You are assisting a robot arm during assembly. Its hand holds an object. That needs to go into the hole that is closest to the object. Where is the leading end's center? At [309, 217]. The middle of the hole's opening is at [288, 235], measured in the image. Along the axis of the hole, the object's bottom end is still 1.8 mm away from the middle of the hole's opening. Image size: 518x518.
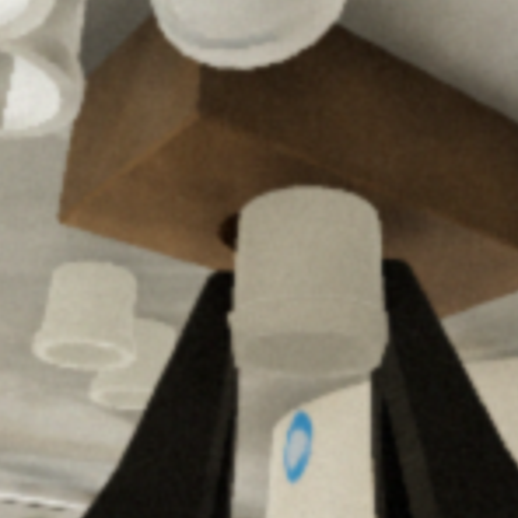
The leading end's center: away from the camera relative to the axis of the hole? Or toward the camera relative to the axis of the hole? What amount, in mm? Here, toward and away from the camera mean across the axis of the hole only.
toward, 9 mm
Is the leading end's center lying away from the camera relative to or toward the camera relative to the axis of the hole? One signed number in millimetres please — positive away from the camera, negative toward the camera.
-9
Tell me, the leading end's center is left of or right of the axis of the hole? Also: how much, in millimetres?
right, 3 mm
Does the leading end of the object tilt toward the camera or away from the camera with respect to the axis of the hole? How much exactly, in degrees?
0°
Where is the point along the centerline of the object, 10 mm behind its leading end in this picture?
[308, 295]
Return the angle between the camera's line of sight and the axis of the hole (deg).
65°
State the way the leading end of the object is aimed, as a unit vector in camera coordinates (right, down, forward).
[-0.01, -0.88, 0.47]
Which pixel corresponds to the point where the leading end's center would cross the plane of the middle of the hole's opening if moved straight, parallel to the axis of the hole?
[309, 204]
